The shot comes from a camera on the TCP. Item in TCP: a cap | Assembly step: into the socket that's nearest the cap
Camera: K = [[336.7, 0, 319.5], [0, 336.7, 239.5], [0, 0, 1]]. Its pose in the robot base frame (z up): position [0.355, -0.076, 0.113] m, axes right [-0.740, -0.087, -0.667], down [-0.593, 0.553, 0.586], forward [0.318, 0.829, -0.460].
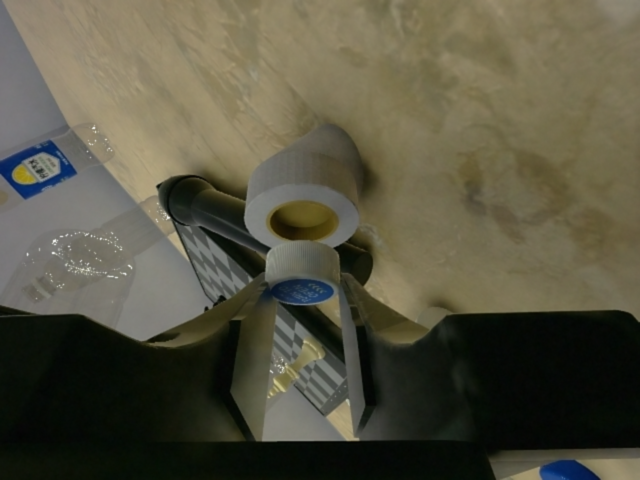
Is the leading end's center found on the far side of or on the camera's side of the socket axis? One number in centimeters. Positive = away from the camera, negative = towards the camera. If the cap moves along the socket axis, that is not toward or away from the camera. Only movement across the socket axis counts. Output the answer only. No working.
-0.90
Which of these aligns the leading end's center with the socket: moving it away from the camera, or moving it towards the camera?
away
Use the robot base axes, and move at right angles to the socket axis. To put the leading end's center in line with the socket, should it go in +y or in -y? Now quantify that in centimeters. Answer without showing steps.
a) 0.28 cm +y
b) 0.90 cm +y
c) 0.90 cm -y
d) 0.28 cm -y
b
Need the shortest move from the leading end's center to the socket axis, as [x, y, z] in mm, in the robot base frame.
[-0.1, 9.0, -0.1]
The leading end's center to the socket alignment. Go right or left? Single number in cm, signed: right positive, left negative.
-0.02
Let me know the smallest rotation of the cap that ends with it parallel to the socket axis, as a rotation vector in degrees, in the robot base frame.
[1, -1, 1]
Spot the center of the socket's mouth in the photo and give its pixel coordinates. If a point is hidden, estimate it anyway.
(302, 223)
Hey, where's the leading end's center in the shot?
(303, 258)
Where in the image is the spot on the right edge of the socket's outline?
(335, 223)
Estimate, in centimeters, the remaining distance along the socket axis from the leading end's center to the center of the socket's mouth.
2.46 cm
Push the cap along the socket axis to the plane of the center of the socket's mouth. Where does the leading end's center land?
(303, 212)
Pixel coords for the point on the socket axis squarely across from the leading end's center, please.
(302, 268)
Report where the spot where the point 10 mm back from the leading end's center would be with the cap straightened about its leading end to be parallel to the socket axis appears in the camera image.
(303, 279)
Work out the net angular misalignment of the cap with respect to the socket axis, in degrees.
2
